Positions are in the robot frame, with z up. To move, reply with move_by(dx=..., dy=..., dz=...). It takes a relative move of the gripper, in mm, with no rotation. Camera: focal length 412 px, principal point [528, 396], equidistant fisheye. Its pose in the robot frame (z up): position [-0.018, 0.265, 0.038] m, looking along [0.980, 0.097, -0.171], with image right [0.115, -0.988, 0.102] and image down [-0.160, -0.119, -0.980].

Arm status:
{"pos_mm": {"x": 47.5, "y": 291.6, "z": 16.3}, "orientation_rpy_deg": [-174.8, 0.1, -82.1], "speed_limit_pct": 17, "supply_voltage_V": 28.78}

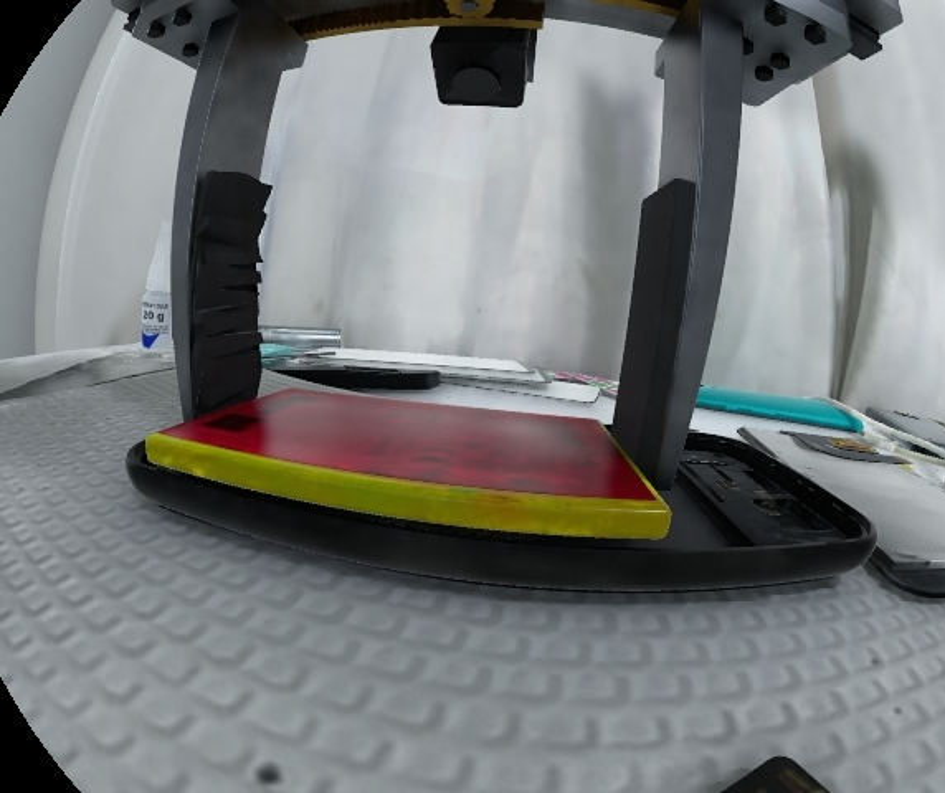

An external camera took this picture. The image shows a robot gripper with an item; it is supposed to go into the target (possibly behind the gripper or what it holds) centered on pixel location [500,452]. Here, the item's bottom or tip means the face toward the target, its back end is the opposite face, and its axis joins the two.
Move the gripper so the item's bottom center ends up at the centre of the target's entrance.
move_by(dx=12.7, dy=-14.8, dz=-1.5)
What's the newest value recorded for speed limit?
17%
